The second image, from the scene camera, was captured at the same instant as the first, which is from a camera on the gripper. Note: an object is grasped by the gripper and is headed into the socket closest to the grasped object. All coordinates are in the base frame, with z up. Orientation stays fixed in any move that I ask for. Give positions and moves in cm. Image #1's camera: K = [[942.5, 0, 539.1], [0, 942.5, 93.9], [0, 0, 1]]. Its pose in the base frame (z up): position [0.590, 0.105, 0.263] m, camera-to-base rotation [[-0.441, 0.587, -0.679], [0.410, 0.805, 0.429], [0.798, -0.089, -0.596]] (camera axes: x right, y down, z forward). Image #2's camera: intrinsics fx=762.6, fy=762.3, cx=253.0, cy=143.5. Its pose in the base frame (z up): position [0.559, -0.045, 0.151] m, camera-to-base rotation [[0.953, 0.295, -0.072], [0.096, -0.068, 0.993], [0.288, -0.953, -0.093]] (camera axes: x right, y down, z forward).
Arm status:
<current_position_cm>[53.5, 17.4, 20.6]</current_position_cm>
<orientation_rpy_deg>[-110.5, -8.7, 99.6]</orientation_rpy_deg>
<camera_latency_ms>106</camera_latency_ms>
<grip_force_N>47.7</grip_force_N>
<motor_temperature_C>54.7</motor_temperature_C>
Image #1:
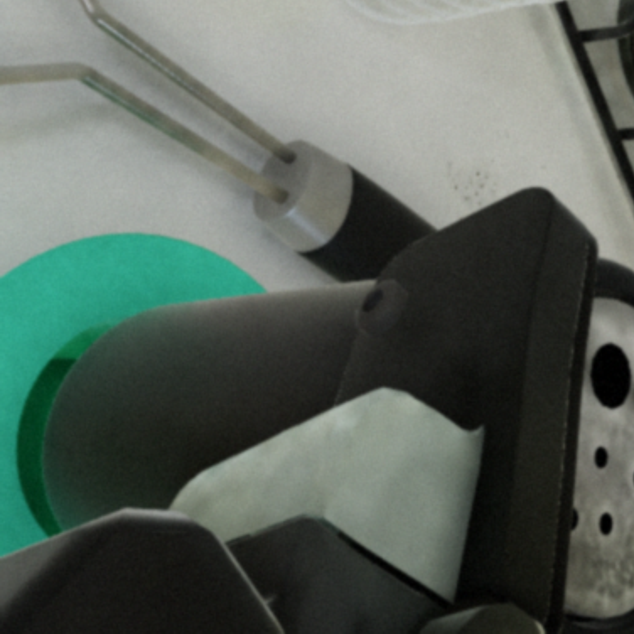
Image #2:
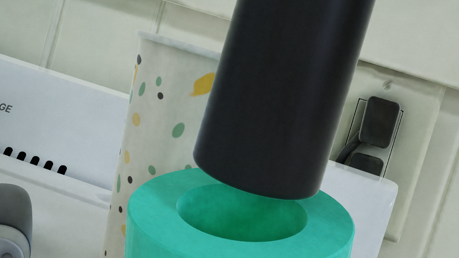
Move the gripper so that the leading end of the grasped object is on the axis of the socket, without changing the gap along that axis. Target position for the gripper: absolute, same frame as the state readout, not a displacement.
[53.2, 17.4, 20.6]
